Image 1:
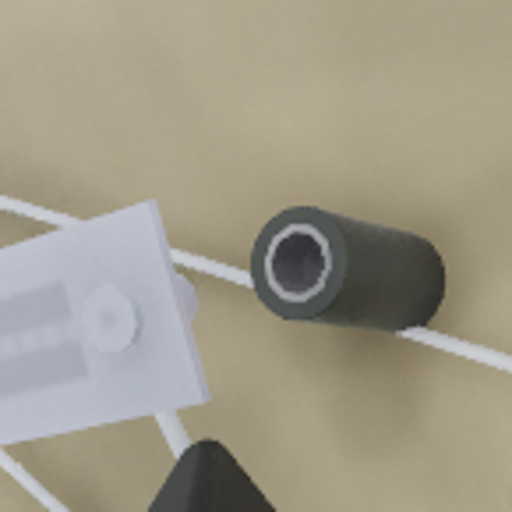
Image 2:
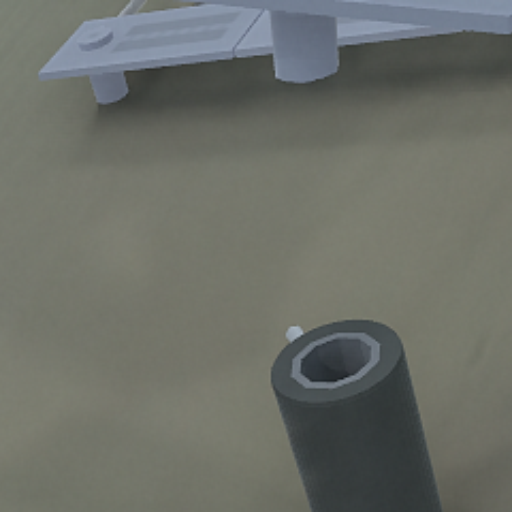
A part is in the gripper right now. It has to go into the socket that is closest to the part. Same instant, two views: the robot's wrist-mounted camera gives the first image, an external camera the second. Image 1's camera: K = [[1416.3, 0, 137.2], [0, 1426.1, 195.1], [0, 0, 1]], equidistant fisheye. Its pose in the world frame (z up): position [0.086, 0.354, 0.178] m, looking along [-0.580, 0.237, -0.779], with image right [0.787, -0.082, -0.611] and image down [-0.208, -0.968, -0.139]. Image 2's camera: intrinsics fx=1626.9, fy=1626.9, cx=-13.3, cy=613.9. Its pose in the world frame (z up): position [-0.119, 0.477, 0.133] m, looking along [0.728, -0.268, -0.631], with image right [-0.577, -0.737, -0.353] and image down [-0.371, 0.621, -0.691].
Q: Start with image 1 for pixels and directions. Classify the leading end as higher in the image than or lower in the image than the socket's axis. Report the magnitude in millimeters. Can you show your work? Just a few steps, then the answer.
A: Leading end at (173, 300), socket at (297, 262)
Gap along the axis ≈ 29.8 mm
Pushed straight in, it lands at (316, 319)
Its miss has a component of 53.2 px down in the image
Scale that way ≈ 8.13 px/mm
Offset = 53.2 / 8.13 = 6.5 mm
Answer: Lower, 6.5 mm
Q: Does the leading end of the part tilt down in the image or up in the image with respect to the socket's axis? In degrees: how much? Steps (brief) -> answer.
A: Leading end at (173, 300)
10 mm back along its center line: (119, 317)
If it were straight, that would be at (114, 292)
The difference has a component of 23.2 px down in the image
At about 10.03 px/mm, that's 23.2 / 10.03 = 2.3 mm
Its back end leans asin(2.3 / 10) = 13° that way, so its leading end points up in the image
Answer: Up, 13°
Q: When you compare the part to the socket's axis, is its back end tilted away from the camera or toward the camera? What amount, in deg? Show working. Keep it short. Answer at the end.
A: Leading end at (173, 300)
10 mm back along its center line: (119, 317)
If it were straight, that would be at (114, 292)
The difference has a component of 6.7 px toward the camera
At about 7.78 px/mm, that's 6.7 / 7.78 = 0.9 mm
Its back end leans asin(0.9 / 10) = 5° that way, so its leading end points away from the camera
Answer: Toward, 5°
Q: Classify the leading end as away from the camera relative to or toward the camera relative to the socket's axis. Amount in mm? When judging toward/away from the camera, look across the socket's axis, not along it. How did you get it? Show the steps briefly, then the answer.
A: Image 1: leading end at (173, 300), socket at (297, 262)
Image 2: leading end at (306, 71), socket at (335, 360)
Let g be the gap along the axis, d the offset away from image 1's camera, and s the offset downward in image 1
s ≈ 6.5 mm
In image 1 it looks 12.1 mm out along the axis: 0.53 g + 0.85 d - 0.03 s = 12.1
In image 2 it looks 27.9 mm out along the axis: 0.82 g - 0.54 d + 0.2 s = 27.9
Solving: g = 29.7 mm, d = -4.1 mm
Answer: Toward, 4.1 mm
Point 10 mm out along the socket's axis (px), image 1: (253, 254)
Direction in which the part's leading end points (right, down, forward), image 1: [0.56, -0.10, 0.82]
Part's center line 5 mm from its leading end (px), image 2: (303, 19)
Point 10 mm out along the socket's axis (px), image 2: (314, 284)
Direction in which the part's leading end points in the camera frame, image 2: [0.17, 0.83, 0.54]
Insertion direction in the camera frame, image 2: [0.35, 0.69, 0.63]
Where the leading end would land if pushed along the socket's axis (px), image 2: (368, 316)
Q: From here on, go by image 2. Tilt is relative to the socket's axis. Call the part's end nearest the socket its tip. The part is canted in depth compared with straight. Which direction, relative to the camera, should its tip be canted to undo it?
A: Away from the camera
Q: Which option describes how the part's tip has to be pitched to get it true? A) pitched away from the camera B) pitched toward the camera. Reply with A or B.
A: A
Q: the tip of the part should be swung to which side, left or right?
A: right
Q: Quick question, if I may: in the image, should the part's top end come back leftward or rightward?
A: It should come back 11° leftward.
